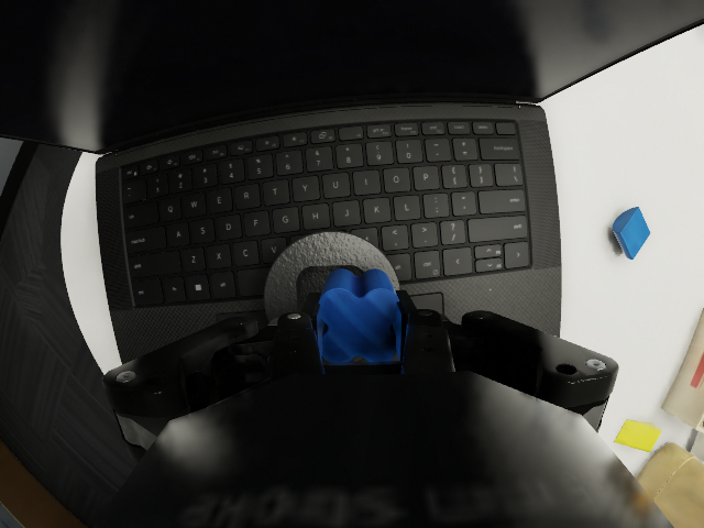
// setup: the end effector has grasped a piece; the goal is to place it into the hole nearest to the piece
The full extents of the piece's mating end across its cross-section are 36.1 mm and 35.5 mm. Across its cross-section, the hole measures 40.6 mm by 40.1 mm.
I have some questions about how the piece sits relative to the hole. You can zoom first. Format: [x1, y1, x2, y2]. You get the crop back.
[270, 220, 470, 420]
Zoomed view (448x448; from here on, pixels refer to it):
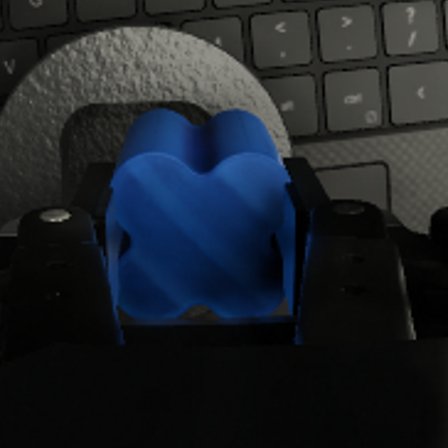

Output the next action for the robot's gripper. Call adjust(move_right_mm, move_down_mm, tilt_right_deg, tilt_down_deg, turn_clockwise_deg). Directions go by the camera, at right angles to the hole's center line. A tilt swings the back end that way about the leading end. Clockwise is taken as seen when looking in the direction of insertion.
adjust(-14.3, 1.3, 1, -5, -1)

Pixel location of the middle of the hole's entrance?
x=140, y=182

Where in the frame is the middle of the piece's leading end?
x=197, y=180

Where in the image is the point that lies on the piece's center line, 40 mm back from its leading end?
x=201, y=238

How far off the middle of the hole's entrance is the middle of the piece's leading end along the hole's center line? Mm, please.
Unclear when looking along the axis: roughly 0 to 18 mm. A look from the side would settle it.

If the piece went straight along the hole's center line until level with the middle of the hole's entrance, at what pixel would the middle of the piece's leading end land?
x=196, y=177

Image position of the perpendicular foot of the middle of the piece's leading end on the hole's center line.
x=139, y=185
